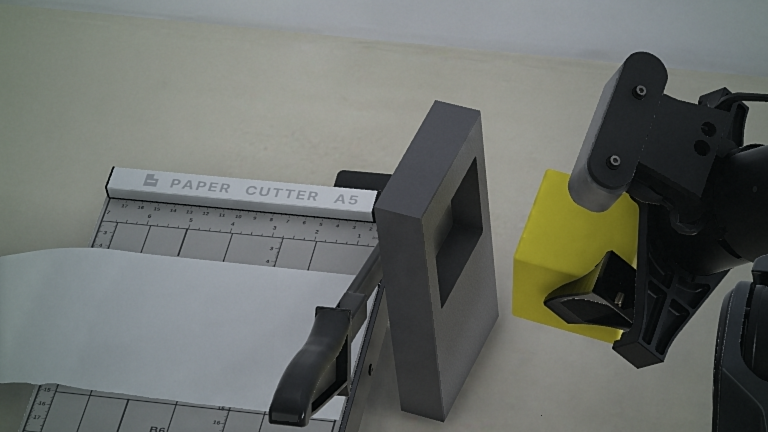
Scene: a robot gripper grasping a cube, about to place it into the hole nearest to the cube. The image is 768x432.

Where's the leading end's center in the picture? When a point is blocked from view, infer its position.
(528, 241)
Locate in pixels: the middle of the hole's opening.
(458, 232)
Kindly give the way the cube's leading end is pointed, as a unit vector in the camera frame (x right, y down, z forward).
[-0.95, -0.26, 0.19]
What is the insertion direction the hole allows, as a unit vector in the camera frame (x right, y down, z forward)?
[-0.91, -0.23, 0.33]
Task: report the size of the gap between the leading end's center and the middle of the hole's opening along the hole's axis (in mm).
40.9 mm
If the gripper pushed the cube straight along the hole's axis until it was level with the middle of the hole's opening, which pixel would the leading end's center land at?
(458, 224)
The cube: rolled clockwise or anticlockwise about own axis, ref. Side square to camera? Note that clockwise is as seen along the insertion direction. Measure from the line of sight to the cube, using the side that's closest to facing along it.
Clockwise
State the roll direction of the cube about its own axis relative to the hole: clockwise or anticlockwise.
Anticlockwise
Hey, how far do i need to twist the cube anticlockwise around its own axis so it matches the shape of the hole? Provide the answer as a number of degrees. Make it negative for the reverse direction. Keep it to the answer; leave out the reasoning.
-8
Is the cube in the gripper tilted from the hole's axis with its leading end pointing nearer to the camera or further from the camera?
Nearer
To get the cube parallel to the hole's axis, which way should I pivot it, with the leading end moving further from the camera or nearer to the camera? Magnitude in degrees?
Further, 8°
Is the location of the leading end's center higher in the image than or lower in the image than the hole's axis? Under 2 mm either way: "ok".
Higher
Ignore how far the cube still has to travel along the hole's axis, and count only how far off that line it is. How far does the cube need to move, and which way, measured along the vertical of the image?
4.4 mm toward the bottom
